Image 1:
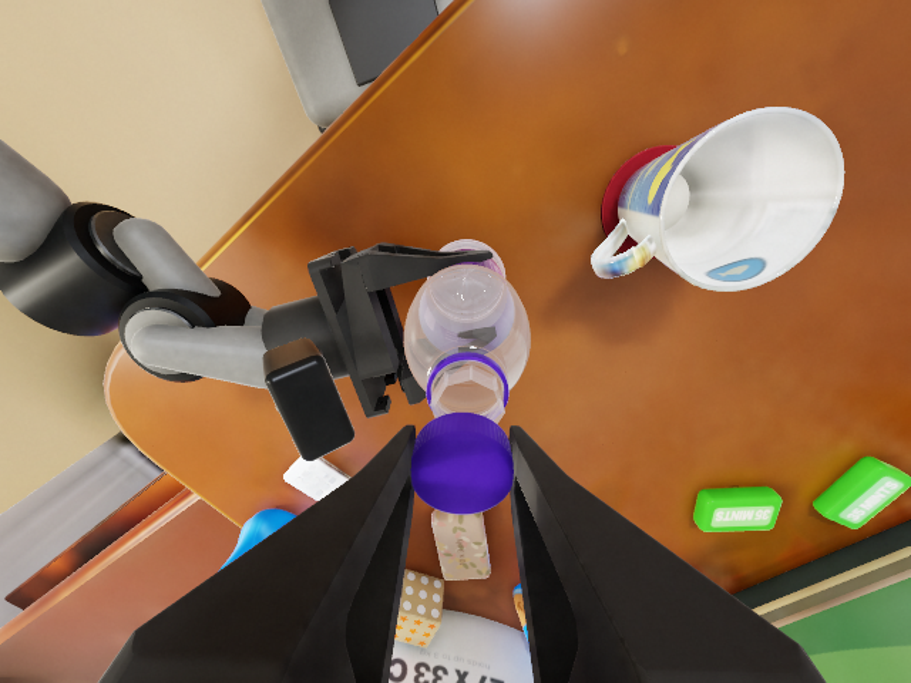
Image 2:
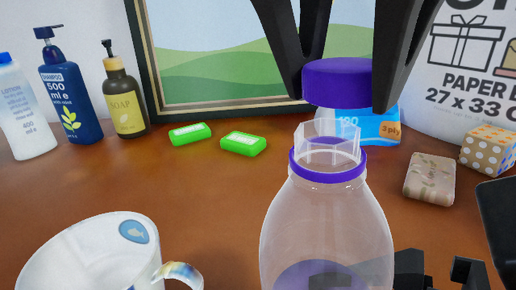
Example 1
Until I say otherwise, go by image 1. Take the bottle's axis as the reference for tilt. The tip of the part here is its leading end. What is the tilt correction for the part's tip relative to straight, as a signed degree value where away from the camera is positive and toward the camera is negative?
+2.6°
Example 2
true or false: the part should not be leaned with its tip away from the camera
false
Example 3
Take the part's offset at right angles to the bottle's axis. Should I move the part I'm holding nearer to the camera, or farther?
I should move it nearer.
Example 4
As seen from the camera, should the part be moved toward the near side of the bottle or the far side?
near
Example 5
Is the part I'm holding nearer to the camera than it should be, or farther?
It's farther than it should be.
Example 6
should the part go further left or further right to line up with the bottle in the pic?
further right
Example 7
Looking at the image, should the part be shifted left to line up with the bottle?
No
